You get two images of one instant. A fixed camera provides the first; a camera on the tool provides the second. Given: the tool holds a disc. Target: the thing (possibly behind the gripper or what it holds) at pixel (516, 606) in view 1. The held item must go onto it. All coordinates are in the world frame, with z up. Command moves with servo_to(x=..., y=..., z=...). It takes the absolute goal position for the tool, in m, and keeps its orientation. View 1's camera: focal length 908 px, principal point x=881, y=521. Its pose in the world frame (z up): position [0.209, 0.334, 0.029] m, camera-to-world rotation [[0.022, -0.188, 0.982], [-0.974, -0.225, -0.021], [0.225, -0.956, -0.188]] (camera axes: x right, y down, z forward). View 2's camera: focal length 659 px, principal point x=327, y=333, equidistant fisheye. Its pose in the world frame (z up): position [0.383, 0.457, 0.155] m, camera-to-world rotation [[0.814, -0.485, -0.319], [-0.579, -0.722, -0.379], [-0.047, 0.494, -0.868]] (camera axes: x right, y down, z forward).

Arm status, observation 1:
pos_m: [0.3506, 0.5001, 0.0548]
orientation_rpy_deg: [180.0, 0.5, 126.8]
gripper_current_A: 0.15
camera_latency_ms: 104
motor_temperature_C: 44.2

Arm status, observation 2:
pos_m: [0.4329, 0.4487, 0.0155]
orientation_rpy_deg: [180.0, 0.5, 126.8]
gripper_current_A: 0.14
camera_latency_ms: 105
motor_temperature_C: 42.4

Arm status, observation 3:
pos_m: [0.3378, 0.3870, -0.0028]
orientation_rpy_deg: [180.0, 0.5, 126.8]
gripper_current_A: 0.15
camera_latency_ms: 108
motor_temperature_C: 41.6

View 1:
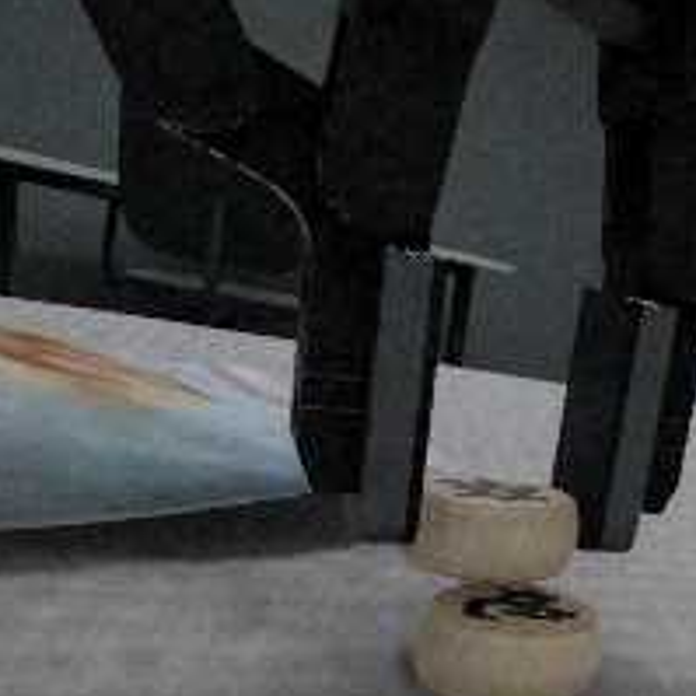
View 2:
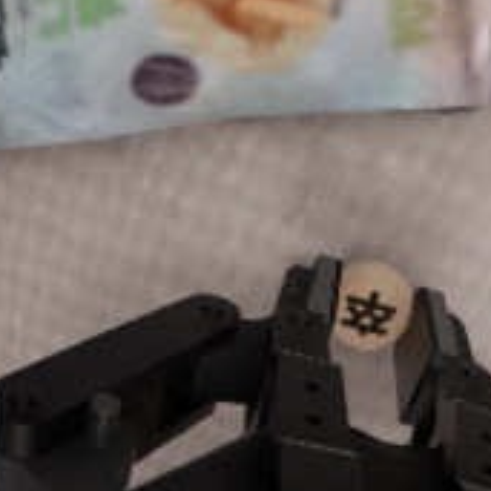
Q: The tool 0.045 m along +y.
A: servo_to(x=0.3378, y=0.4320, z=-0.0028)
